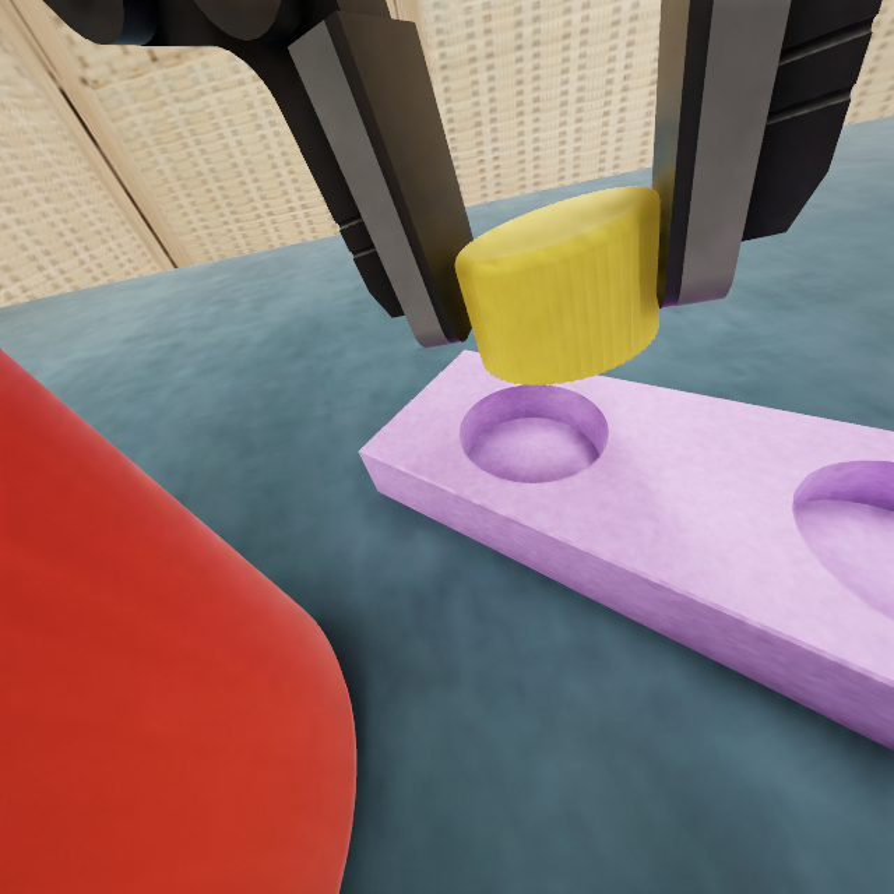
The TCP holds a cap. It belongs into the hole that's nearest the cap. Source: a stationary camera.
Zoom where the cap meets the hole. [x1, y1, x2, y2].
[290, 230, 740, 680]
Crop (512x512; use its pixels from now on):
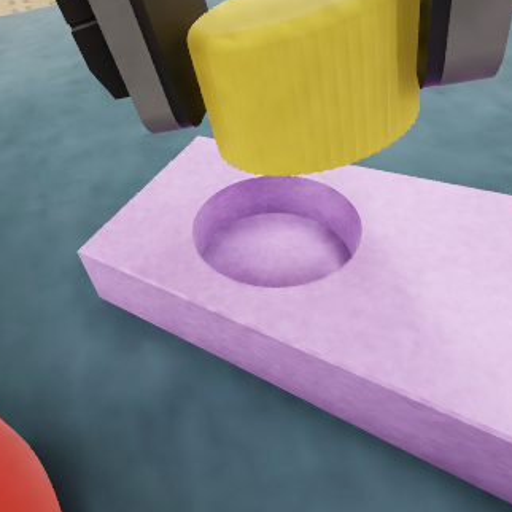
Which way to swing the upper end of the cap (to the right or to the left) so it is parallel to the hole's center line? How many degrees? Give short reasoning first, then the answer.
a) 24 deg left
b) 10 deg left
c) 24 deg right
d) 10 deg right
Lower end at [309, 123]
10 mm back along its center line: [300, 59]
If it were straight, that would be at [313, 58]
The difference has a component of 13.1 px to the left
At about 7.48 px/mm, that's 13.1 / 7.48 = 1.8 mm
Its upper end leans asin(1.8 / 10) = 10° that way, so its lower end points to the right
Answer: d
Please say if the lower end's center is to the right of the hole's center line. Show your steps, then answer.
Lower end at [309, 123], hole at [273, 223]
Gap along the axis ≈ 21.4 mm
Pushed straight in, it lands at [303, 224]
Its miss has a component of 30.6 px to the right
Scale that way ≈ 5.3 px/mm
Offset = 30.6 / 5.3 = 5.8 mm
Answer: yes
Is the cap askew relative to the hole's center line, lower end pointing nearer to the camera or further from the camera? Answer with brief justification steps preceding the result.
If it were straight, the cap would be seen about 61° from end-on
It's seen about 64° from end-on
Its upper end leans 64 - 61 = 3° further from the camera, so its lower end points nearer to the camera
Answer: nearer
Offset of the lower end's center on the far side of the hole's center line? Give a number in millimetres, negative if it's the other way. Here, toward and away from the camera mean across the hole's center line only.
-0.2
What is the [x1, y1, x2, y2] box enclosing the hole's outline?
[191, 175, 362, 287]
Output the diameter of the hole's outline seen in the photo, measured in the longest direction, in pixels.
170 px
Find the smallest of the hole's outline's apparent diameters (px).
112 px
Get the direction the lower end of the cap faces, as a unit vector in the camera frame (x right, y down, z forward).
[0.33, 0.73, 0.60]
